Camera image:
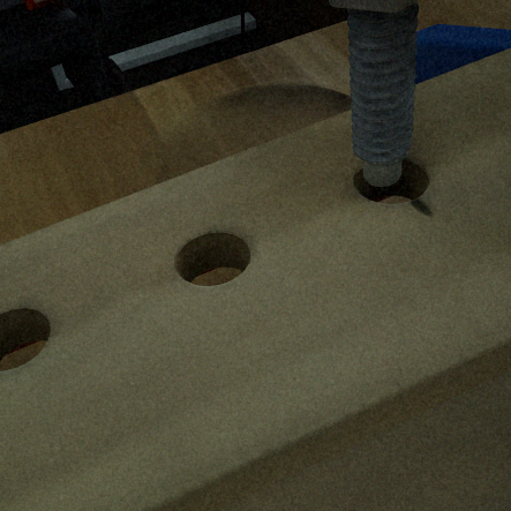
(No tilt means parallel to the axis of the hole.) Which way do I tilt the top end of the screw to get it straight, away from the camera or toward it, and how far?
Away from the camera, 5 degrees
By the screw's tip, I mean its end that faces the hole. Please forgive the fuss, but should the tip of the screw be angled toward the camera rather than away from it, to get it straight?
Yes
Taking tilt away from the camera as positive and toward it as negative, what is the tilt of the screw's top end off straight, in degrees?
-5°
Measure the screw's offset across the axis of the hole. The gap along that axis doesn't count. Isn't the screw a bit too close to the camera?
Yes
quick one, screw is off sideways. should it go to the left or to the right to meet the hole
to the right
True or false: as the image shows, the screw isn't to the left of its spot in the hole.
False
